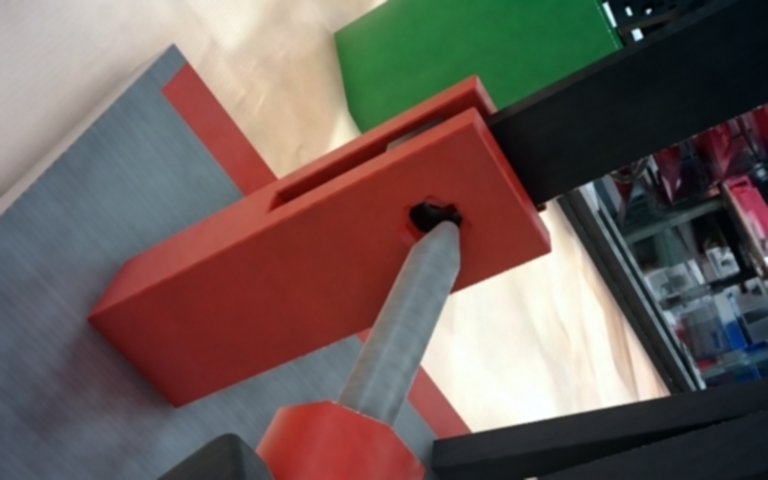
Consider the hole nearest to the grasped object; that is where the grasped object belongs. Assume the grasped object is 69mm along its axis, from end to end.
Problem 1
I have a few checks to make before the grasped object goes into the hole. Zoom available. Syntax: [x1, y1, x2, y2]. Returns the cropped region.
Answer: [300, 90, 680, 470]
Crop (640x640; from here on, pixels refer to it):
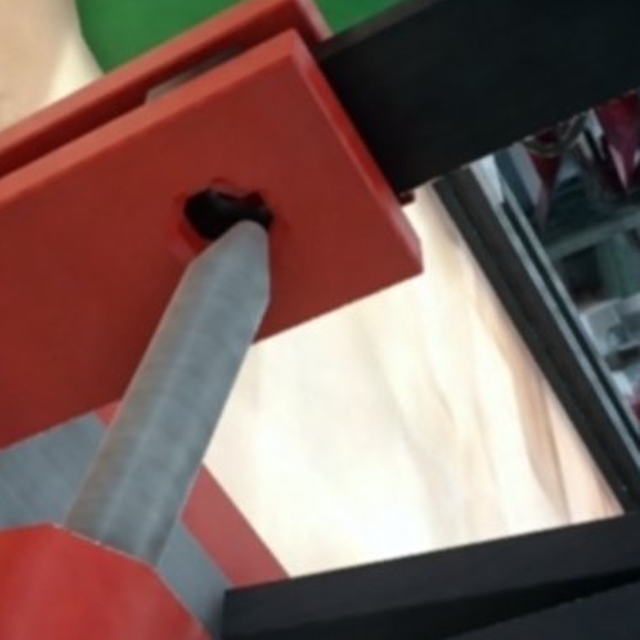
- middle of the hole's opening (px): (226, 231)
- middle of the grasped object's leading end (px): (251, 232)
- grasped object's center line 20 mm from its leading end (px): (160, 434)
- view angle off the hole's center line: 33°
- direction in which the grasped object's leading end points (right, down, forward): [0.34, -0.63, 0.70]
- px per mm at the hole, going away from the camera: 10.5
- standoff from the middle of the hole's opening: 8.2 mm
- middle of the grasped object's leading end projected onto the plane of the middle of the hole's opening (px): (256, 175)
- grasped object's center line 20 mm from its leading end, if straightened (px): (236, 415)
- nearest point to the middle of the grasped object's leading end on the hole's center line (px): (219, 291)
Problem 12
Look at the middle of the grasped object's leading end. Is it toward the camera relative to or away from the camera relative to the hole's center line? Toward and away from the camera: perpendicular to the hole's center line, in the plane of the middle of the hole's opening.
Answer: toward
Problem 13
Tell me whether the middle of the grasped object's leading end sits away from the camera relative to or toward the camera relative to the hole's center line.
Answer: toward
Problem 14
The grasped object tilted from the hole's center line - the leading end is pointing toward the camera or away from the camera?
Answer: toward
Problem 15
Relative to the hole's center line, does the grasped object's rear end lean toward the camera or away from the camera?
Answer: away
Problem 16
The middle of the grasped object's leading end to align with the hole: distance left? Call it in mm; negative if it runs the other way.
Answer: 1.9
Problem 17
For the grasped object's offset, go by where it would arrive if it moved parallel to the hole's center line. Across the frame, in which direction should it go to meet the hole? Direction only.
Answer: left
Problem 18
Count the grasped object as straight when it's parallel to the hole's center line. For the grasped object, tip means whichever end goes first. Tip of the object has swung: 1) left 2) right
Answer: 2
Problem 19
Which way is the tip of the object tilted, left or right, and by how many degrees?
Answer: Right, 13 degrees
